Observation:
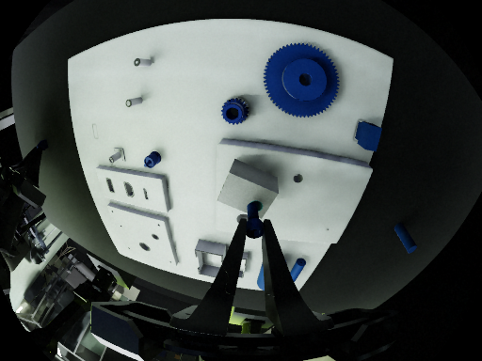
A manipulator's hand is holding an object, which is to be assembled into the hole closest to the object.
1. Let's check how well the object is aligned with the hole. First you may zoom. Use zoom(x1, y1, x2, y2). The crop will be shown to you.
zoom(200, 170, 300, 270)
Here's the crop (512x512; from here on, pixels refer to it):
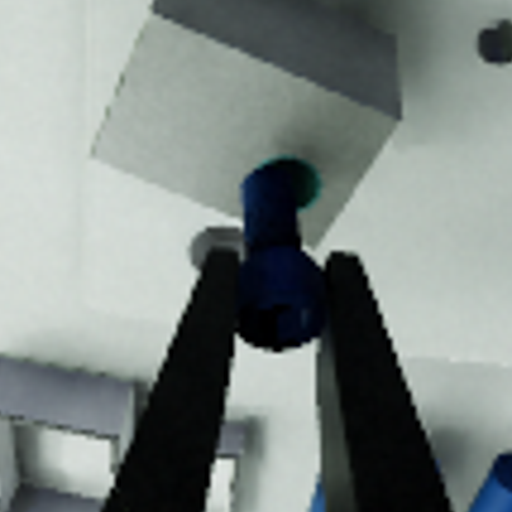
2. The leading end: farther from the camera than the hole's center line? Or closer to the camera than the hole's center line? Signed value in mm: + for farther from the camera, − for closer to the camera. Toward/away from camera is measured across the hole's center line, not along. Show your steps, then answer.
Leading end at [266, 184], hole at [286, 185]
Gap along the axis ≈ 4.9 mm
Pushed straight in, it lands at [269, 165]
Its miss has a component of 17.6 px closer to the camera
Scale that way ≈ 5.02 px/mm
Offset = 17.6 / 5.02 = 3.5 mm
So: -3.5
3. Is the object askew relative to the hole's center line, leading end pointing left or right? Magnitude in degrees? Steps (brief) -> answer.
Leading end at [266, 184]
20 mm back along its center line: [276, 277]
If it were straight, that would be at [255, 273]
The difference has a component of 21.8 px right
At about 7.28 px/mm, that's 21.8 / 7.28 = 3.0 mm
Its tail end leans asin(3.0 / 20) = 9° that way, so its leading end points left
So: left, 9°
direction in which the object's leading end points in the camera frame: [-0.02, -0.52, 0.85]
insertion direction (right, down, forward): [0.13, -0.49, 0.86]
